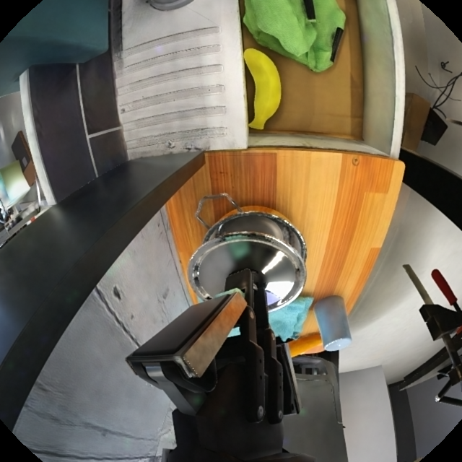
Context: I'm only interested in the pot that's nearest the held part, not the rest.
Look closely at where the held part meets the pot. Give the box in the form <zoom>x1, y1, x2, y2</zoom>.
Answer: <zoom>120, 160, 310, 350</zoom>
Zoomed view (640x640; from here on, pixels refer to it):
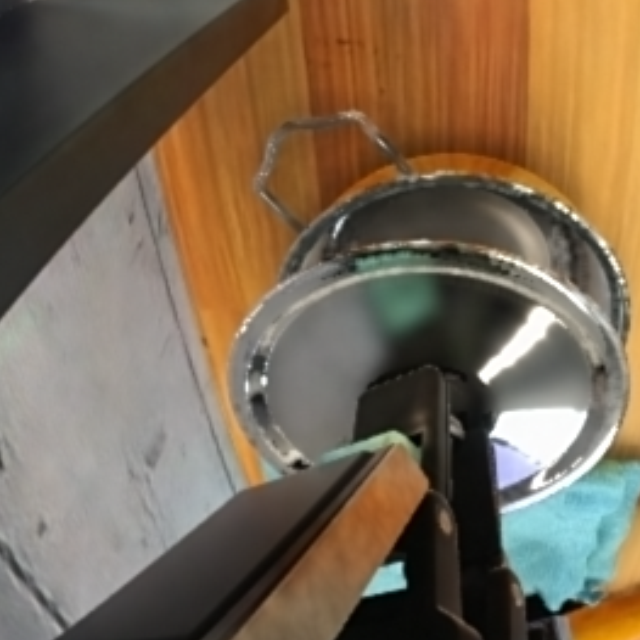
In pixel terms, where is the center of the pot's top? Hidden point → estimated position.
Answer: x=451, y=335
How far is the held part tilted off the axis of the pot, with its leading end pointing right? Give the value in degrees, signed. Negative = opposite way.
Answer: -1
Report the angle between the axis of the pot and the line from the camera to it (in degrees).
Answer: 41°
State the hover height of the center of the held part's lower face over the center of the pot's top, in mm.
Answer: 25.6 mm
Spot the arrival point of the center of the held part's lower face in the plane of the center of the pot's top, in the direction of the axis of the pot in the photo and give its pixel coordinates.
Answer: x=432, y=335
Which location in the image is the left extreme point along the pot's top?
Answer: x=272, y=325
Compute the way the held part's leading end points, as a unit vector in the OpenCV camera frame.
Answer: [0.09, -0.55, 0.83]
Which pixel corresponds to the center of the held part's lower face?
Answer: x=427, y=403
